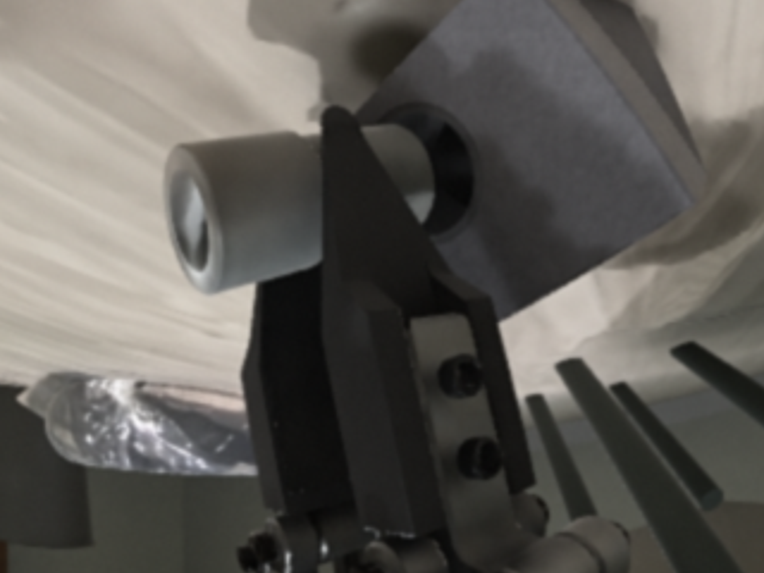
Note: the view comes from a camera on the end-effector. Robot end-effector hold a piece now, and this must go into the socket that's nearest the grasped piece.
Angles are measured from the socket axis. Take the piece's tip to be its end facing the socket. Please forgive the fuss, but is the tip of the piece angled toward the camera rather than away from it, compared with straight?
Yes

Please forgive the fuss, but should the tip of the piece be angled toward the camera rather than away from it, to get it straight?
No

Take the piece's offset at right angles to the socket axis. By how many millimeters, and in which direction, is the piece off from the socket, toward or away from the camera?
3.4 mm away from the camera

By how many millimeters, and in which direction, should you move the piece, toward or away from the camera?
3.4 mm toward the camera
